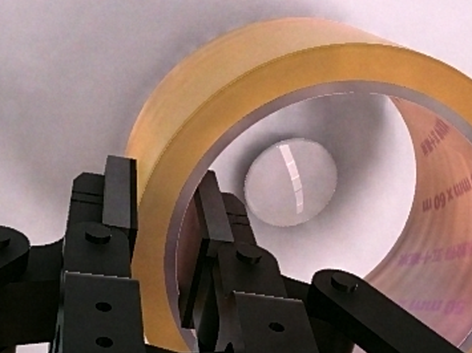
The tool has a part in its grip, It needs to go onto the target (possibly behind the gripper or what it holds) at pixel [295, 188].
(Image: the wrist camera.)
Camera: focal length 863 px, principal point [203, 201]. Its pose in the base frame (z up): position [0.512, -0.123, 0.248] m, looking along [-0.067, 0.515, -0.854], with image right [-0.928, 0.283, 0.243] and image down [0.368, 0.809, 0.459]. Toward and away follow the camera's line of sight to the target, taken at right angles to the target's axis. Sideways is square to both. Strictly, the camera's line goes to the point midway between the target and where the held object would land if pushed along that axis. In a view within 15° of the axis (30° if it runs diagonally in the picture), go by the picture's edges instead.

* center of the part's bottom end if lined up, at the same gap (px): [308, 205]
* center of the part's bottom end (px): [288, 186]

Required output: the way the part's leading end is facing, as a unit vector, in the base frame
[-0.06, 0.21, -0.98]
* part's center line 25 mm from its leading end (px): [309, 214]
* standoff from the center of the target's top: 11.3 mm
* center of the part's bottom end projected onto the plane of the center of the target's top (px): [276, 169]

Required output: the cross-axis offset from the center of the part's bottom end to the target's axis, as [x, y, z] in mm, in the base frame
[-3.9, 8.5, 0.0]

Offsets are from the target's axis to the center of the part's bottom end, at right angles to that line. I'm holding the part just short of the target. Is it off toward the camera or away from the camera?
It's off toward the camera.

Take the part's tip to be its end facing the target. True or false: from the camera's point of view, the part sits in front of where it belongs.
True

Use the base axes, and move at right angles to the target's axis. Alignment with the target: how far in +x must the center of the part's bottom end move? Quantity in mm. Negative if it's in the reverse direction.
-3.9

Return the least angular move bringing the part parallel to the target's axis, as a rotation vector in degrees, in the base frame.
[-12, -4, 0]

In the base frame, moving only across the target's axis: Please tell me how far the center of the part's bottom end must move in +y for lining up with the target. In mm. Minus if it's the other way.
8.5

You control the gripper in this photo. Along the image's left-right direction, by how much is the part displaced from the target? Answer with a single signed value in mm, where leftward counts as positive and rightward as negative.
+1.2 mm
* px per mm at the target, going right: 3.3
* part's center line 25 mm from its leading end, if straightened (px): [320, 229]

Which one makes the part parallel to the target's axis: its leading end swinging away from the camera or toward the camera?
toward
